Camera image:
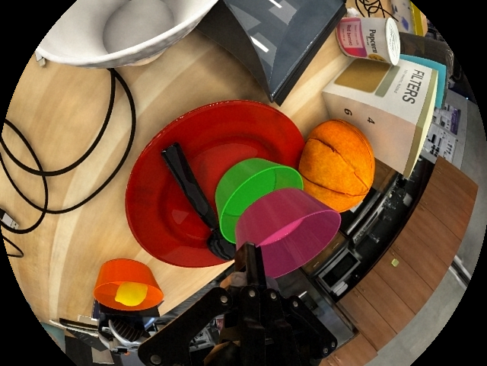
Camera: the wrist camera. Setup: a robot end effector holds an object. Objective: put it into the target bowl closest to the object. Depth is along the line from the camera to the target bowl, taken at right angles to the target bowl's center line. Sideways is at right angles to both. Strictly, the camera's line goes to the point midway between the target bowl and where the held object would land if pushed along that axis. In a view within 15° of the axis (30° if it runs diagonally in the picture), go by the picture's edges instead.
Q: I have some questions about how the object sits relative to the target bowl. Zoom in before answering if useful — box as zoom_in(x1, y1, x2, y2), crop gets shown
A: zoom_in(170, 130, 330, 290)
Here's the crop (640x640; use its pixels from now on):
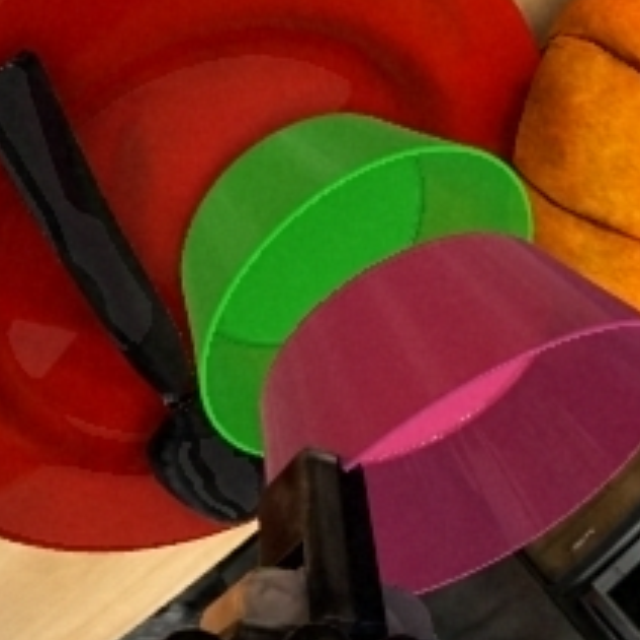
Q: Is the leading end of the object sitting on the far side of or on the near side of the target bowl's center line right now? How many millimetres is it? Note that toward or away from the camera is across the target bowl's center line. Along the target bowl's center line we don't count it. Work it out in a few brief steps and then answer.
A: Leading end at (415, 359), target bowl at (384, 323)
Gap along the axis ≈ 15.8 mm
Pushed straight in, it lands at (386, 326)
Its miss has a component of 3.5 px to the far side
Scale that way ≈ 1.83 px/mm
Offset = 3.5 / 1.83 = 1.9 mm
Final answer: far side, 1.9 mm
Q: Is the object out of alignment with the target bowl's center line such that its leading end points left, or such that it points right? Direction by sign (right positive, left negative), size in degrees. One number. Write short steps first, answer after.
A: Leading end at (415, 359)
30 mm back along its center line: (463, 438)
If it were straight, that would be at (478, 430)
The difference has a component of 16.9 px left
At about 3.75 px/mm, that's 16.9 / 3.75 = 4.5 mm
Its back end leans asin(4.5 / 30) = 9° that way, so its leading end points right
Final answer: 9
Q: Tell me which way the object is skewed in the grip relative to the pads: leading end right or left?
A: left
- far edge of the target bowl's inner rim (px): (442, 388)
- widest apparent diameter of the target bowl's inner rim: 381 px
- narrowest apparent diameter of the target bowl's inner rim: 223 px
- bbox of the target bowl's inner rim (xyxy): [207, 151, 526, 455]
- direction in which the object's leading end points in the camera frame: [-0.32, -0.58, 0.75]
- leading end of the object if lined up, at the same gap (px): (414, 356)
